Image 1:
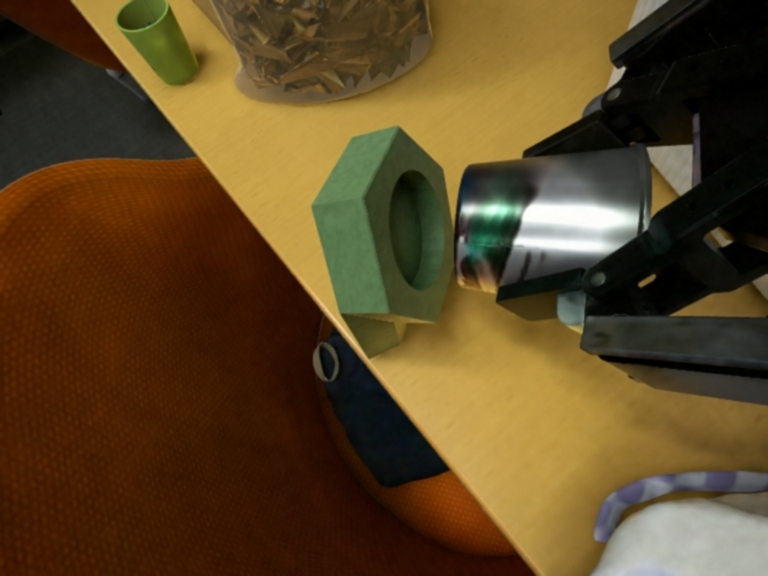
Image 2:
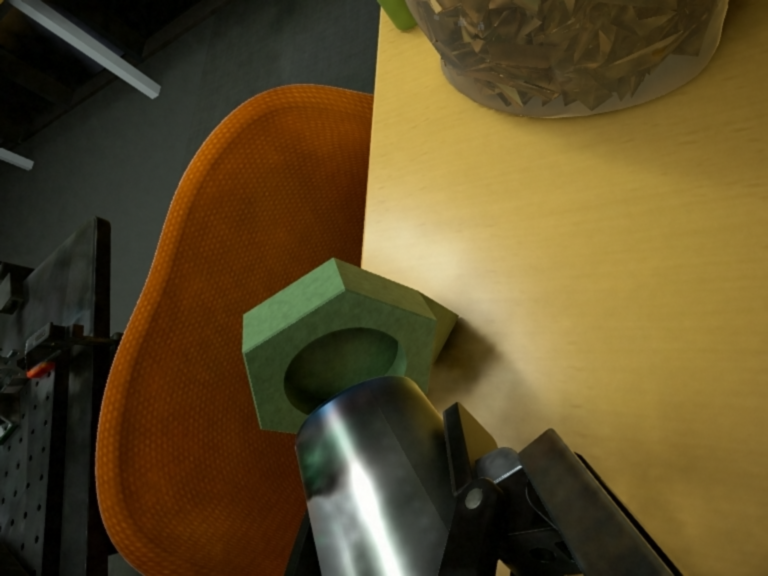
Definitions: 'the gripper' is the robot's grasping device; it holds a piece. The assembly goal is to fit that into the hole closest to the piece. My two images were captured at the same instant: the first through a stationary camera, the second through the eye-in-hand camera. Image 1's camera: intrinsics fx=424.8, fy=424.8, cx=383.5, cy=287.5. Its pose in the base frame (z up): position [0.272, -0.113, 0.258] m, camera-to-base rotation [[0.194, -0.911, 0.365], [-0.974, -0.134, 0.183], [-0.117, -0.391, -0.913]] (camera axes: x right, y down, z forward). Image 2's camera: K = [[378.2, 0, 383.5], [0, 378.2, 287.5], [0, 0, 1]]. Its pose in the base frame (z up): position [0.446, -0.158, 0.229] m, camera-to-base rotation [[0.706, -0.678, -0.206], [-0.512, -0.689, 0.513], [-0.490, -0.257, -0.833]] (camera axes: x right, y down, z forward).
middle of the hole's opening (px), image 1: (419, 230)
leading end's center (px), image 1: (462, 226)
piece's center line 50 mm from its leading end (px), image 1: (586, 231)
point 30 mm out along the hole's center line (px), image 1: (482, 224)
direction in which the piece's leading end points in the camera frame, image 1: [-0.95, -0.09, 0.30]
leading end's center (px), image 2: (357, 414)
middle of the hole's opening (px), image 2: (347, 376)
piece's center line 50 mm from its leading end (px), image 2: (418, 547)
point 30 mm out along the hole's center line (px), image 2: (363, 432)
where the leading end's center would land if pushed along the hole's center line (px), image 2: (347, 377)
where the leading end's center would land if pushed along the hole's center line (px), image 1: (419, 231)
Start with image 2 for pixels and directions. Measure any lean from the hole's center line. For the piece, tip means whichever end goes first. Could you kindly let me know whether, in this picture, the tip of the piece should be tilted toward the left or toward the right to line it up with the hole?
The tip should be tilted toward the right.
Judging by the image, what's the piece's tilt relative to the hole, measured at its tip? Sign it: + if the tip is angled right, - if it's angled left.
-9°
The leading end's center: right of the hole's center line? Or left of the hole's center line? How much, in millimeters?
left, 0.3 mm
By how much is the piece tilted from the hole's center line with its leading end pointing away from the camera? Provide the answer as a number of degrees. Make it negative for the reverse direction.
-13
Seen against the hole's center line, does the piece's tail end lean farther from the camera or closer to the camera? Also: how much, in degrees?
farther, 13°
